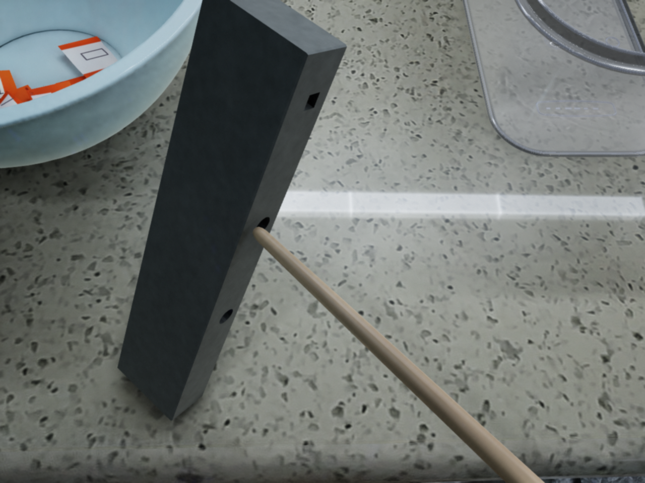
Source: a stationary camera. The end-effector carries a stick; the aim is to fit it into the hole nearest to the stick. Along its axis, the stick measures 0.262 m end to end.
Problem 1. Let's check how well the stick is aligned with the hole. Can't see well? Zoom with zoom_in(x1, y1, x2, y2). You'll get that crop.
zoom_in(200, 180, 360, 340)
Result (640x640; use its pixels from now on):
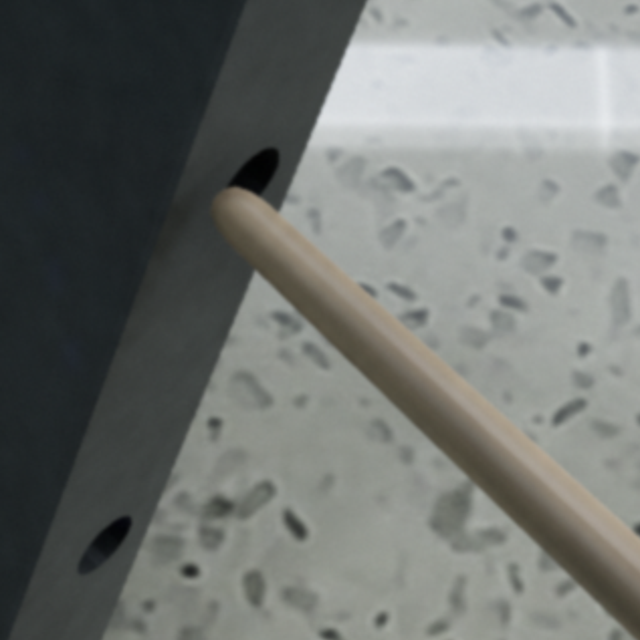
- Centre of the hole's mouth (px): (249, 183)
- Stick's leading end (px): (219, 196)
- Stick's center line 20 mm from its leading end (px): (440, 403)
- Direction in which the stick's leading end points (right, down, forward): [-0.73, -0.66, 0.18]
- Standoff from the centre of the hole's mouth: 2.0 mm
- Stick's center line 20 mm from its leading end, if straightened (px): (449, 385)
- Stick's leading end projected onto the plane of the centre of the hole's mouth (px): (197, 178)
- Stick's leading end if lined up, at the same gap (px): (270, 199)
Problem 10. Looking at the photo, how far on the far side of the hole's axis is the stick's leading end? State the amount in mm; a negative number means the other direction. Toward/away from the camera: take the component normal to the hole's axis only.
-7.9
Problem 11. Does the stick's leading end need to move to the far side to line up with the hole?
Yes
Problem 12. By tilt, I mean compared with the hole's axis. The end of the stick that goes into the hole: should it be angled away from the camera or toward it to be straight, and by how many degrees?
Away from the camera, 5.0°
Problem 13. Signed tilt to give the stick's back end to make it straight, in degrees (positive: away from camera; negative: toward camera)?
-5.0°
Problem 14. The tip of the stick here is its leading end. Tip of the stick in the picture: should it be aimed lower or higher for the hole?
lower
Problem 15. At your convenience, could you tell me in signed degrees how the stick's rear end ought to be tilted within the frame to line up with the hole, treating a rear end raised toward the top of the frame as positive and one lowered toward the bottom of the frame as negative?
+3.6°
